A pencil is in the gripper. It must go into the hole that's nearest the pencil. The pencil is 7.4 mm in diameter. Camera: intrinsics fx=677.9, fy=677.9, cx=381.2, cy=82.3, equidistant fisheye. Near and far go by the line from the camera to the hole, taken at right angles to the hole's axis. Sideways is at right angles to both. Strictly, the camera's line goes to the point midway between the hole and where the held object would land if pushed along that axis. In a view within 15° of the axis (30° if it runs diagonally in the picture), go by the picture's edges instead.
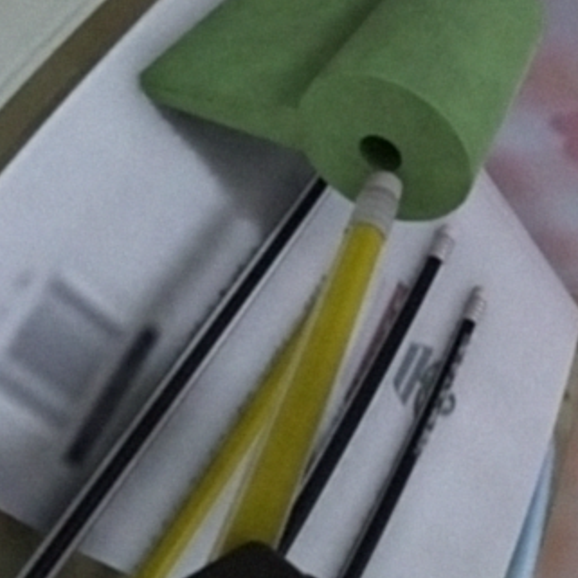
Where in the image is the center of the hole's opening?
(380, 153)
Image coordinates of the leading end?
(385, 183)
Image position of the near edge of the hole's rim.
(388, 140)
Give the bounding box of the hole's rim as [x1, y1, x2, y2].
[358, 135, 402, 171]
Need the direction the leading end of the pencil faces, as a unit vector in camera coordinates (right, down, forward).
[0.23, -0.50, 0.83]
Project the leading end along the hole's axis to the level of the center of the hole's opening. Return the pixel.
(388, 179)
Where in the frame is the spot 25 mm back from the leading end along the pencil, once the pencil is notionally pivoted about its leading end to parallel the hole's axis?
(322, 283)
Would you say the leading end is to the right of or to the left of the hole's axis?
right
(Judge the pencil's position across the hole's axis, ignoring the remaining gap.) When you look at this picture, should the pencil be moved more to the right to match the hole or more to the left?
left
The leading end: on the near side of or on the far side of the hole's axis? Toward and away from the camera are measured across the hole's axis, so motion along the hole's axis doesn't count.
far side
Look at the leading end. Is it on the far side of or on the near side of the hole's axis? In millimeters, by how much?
5 mm to the far side
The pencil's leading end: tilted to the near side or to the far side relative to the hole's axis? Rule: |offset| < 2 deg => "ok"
far side
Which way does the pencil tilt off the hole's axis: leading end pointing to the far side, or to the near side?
far side
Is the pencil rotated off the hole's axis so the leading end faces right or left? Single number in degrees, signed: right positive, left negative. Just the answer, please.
-7
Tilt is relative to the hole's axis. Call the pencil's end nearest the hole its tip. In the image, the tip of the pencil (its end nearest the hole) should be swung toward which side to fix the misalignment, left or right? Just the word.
right
